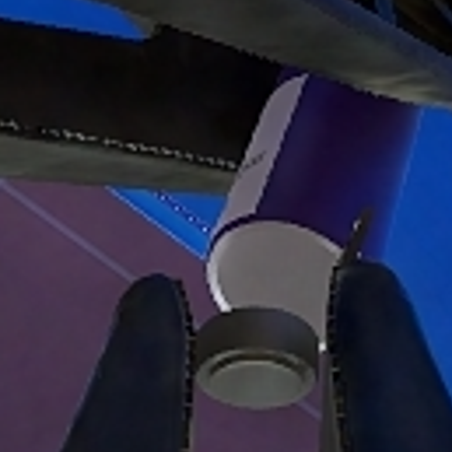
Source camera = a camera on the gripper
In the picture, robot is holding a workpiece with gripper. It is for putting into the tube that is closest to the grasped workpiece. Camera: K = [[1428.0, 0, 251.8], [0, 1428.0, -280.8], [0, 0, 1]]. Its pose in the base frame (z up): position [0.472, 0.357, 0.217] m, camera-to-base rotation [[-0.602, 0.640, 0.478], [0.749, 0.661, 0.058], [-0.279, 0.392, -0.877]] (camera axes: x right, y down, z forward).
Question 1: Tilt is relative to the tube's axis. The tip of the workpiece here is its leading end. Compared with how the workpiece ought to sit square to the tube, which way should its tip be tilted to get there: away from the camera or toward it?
Away from the camera
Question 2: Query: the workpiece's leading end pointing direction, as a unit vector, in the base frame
[-0.03, -0.35, -0.94]
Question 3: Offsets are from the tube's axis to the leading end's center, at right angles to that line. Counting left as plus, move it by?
-0.8 mm
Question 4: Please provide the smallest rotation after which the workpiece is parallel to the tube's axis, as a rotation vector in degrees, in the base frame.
[20, -2, 0]
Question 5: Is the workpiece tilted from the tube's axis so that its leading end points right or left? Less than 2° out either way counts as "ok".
left
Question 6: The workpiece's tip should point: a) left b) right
b
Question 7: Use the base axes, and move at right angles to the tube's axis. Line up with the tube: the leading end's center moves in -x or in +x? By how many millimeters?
-x, 0.8 mm
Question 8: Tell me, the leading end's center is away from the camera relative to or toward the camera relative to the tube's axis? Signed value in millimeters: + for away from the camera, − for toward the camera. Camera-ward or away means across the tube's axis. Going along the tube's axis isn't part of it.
0.5
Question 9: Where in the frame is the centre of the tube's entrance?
(287, 286)
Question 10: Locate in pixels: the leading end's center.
(256, 337)
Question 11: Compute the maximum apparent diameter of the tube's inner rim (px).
149 px
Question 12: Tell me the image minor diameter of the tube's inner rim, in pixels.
105 px
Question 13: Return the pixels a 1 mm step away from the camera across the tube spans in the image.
9.8
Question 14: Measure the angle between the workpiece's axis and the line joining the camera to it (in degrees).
61°
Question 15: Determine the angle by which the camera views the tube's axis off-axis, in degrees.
47°
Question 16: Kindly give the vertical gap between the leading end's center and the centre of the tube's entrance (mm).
4.8 mm
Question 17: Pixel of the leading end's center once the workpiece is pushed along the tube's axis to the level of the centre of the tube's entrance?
(275, 286)
